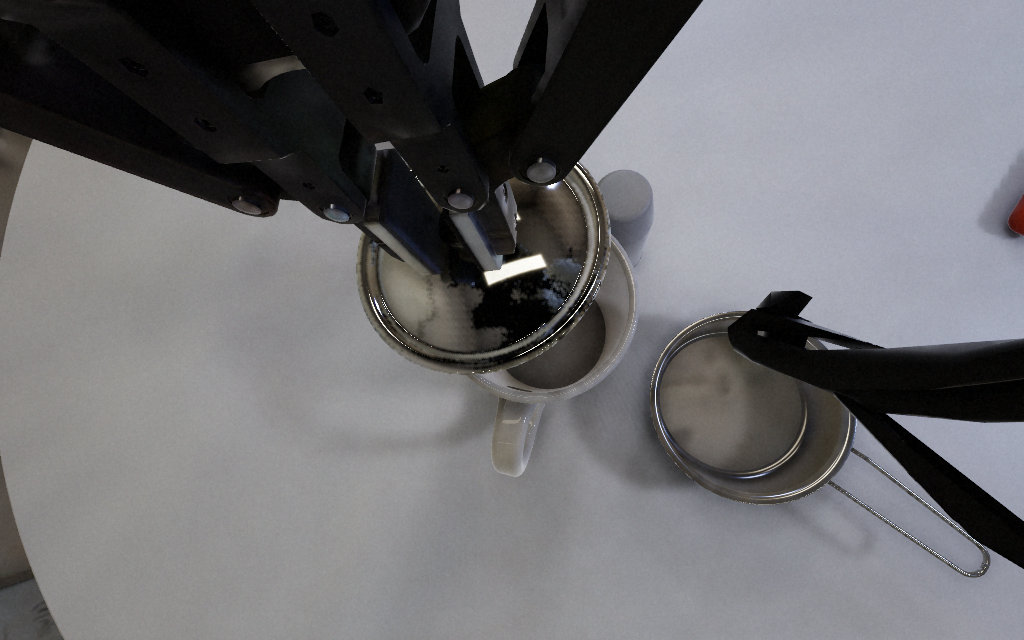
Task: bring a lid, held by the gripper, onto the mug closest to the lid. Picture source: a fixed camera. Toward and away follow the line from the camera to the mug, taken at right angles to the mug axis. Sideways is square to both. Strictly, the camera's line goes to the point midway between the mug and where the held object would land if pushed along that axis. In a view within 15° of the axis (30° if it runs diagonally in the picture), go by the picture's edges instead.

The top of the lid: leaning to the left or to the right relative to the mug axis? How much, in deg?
1° left
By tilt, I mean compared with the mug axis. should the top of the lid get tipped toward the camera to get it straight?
yes
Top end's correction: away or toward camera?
toward
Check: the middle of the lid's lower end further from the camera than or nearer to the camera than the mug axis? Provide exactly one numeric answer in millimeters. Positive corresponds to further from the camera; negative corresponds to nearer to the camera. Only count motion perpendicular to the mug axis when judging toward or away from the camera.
25.3
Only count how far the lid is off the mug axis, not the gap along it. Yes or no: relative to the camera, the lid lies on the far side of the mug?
Yes
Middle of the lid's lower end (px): (476, 245)
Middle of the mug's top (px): (533, 299)
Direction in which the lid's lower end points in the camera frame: [0.22, 0.25, 0.94]
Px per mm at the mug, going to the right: 2.5
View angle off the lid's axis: 32°
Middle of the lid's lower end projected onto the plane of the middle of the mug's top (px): (485, 259)
